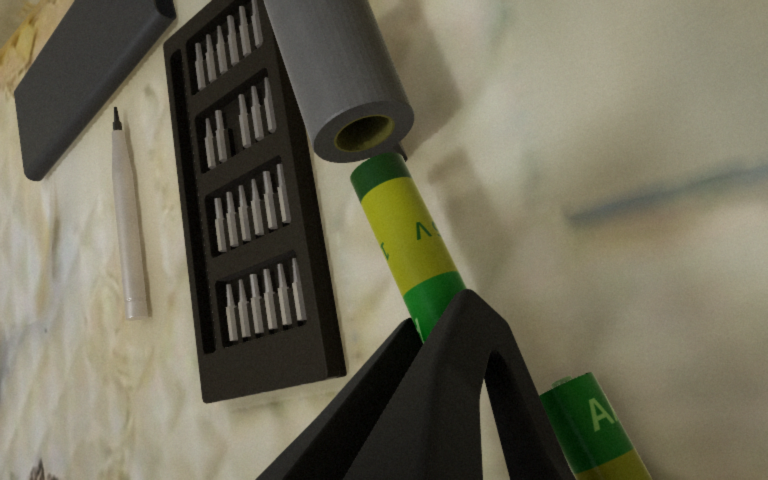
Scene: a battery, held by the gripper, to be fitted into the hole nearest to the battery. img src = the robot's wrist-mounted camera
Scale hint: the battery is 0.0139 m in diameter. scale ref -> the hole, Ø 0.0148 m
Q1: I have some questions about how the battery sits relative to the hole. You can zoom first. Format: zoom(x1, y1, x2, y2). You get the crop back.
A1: zoom(230, 50, 520, 340)
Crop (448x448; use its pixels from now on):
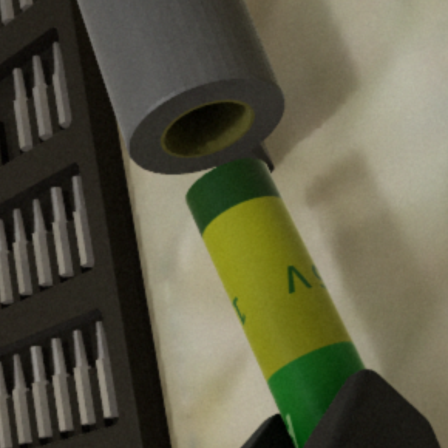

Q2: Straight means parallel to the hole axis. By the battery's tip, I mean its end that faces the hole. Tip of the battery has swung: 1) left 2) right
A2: 1

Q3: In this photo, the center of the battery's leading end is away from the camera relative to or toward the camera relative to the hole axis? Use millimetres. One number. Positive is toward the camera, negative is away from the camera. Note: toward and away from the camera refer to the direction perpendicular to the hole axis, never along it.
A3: 2.3

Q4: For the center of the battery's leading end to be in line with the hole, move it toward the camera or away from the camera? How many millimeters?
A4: away, 2.3 mm

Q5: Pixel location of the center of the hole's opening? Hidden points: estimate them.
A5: [207, 129]

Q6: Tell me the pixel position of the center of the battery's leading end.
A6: [225, 183]

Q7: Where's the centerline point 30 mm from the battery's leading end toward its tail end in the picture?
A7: [304, 350]

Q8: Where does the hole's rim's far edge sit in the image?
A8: [215, 150]

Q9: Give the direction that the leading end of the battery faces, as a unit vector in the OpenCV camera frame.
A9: [-0.39, -0.86, 0.33]

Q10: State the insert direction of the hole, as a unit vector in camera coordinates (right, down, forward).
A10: [-0.32, -0.89, 0.33]

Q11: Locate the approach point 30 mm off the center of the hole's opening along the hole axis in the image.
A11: [268, 292]

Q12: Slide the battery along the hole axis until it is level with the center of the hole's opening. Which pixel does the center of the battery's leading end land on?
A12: [203, 123]

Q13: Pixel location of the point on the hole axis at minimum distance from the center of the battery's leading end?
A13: [229, 188]
